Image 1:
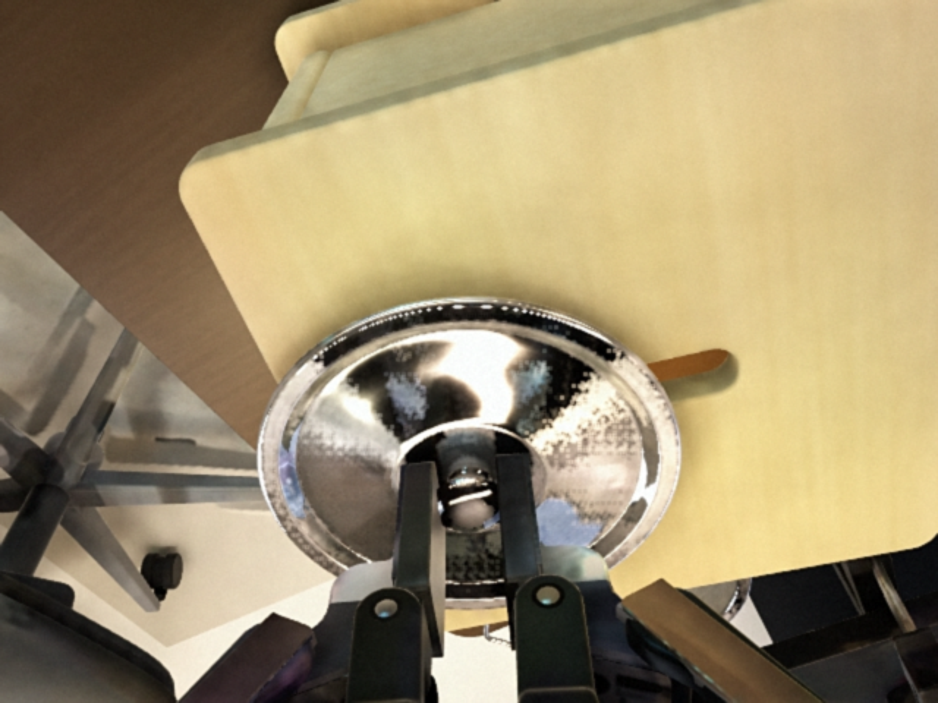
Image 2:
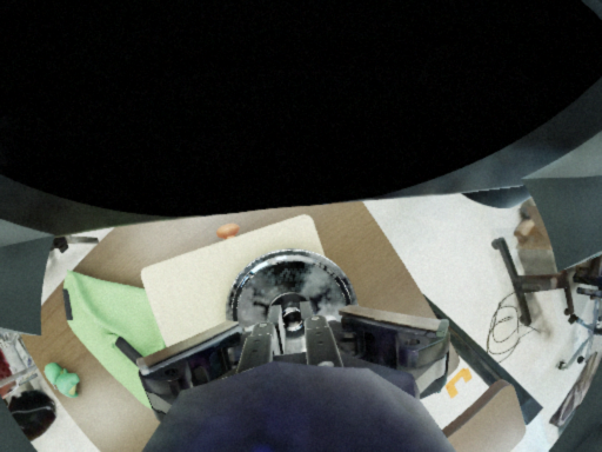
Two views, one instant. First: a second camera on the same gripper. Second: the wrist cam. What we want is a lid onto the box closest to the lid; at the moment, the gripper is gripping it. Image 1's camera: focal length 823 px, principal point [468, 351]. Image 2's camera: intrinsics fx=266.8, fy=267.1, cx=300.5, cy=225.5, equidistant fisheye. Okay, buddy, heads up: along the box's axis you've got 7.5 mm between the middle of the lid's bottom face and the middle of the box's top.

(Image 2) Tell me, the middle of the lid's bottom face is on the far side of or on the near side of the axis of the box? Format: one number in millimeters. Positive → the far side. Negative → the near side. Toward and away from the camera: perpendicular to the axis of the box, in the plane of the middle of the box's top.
-26
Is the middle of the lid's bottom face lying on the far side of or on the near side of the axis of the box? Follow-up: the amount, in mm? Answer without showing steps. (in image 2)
near side, 26 mm
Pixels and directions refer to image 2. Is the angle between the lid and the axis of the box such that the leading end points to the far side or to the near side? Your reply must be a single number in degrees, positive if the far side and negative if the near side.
1
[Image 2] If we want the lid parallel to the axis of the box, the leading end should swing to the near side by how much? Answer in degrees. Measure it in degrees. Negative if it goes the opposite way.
1
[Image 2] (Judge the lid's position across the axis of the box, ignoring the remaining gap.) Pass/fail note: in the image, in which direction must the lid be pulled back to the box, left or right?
Left
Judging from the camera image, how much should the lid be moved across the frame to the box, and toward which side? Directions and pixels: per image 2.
28 mm toward the left
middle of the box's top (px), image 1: [614, 388]
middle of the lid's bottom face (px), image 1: [469, 470]
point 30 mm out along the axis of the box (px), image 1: [637, 480]
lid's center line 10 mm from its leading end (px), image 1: [469, 502]
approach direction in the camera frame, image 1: [0.00, -0.57, 0.82]
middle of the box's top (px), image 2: [249, 336]
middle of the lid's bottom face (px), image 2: [292, 315]
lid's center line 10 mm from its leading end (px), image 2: [292, 318]
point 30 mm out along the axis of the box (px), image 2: [244, 351]
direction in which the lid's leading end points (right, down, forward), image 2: [-0.05, 0.07, 1.00]
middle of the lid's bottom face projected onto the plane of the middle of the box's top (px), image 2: [291, 312]
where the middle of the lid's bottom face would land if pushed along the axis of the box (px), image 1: [469, 449]
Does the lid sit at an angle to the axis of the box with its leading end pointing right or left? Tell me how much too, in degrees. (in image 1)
0 degrees
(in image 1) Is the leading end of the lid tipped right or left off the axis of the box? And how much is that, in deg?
0 degrees
